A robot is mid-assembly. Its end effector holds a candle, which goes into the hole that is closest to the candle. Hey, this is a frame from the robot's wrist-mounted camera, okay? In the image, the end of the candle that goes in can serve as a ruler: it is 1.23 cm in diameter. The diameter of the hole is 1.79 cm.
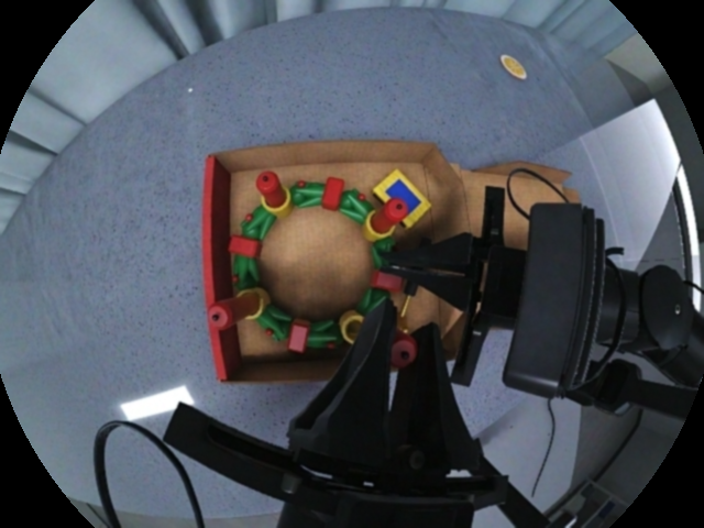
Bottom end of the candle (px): [369, 323]
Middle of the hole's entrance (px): [356, 329]
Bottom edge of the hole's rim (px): [356, 341]
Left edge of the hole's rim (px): [344, 330]
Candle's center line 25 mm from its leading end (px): [378, 331]
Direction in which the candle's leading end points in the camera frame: [-0.14, 0.04, 0.99]
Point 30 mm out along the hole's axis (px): [362, 339]
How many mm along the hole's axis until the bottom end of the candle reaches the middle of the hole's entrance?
Can't tell exactly when looking along the axis: roughly 14 to 36 mm. A look from the side would help.
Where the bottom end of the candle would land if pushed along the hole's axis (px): [364, 317]
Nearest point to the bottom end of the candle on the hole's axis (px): [361, 337]
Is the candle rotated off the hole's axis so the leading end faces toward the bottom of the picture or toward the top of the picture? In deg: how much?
0°
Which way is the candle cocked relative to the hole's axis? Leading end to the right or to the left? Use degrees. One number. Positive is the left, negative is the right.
1
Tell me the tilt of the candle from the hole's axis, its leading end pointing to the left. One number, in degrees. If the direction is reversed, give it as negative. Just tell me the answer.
1
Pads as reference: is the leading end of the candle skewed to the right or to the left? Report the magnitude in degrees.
4° right
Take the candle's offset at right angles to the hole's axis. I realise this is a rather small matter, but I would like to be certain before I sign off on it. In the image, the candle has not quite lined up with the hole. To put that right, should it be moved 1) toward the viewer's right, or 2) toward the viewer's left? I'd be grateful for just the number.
2
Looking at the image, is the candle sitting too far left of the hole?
No
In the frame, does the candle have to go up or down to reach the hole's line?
It has to go down in the frame.
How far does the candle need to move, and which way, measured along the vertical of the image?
9.9 mm toward the bottom
